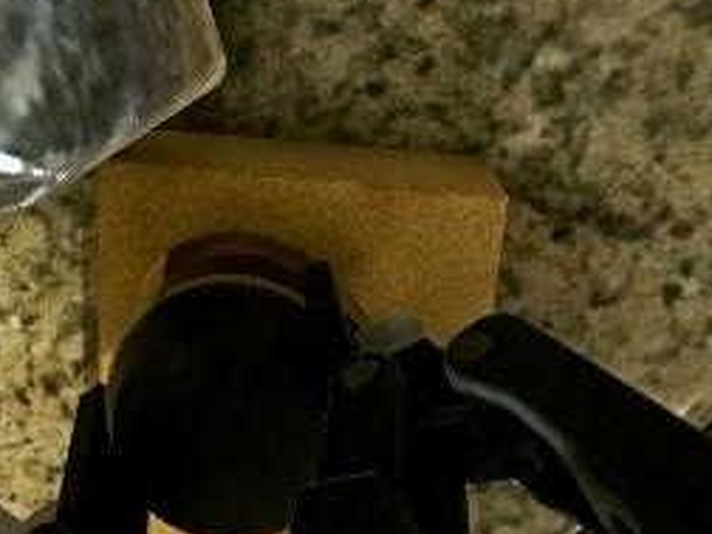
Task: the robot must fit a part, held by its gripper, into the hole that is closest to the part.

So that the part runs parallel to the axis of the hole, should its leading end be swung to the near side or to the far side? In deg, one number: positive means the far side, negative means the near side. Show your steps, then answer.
If it were straight, the part would be seen about 32° from end-on
It's seen about 26° from end-on
Its back end leans 32 - 26 = 6° to the near side, so its leading end points to the far side
So: -6
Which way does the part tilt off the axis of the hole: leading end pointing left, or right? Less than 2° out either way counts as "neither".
left
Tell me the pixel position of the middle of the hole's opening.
(240, 335)
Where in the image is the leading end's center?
(236, 344)
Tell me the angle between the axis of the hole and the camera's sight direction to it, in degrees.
31°
